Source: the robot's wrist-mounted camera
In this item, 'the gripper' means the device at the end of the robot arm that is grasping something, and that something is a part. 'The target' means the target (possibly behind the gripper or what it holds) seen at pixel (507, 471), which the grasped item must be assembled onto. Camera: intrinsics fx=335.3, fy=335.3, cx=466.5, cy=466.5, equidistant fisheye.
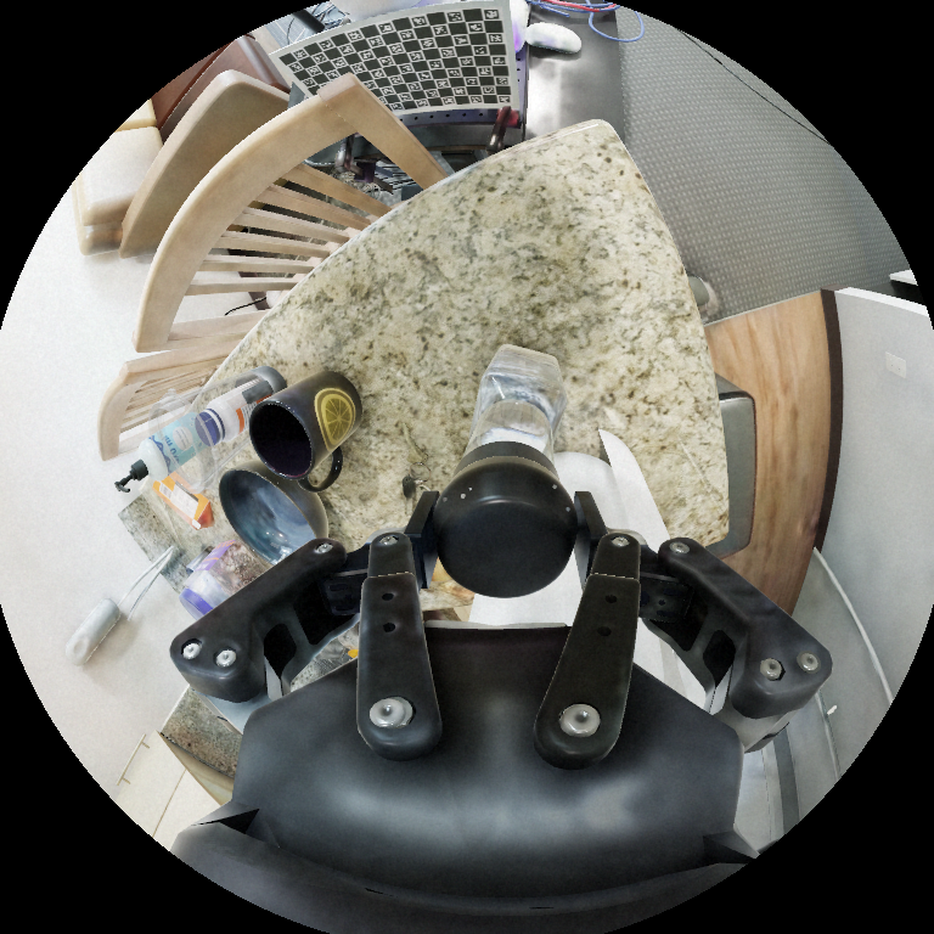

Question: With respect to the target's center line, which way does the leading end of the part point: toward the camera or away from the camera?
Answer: Away
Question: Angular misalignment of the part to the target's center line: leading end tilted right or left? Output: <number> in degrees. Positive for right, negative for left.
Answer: -4.6
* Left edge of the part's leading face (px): [450, 484]
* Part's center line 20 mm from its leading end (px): [505, 518]
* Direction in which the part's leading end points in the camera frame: [0.11, -0.44, 0.89]
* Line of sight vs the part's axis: 30.6 degrees
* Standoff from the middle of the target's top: 0.016 m
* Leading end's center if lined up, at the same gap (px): [503, 490]
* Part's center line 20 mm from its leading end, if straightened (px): [500, 521]
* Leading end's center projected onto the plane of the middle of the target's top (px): [508, 472]
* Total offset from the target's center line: 0.001 m
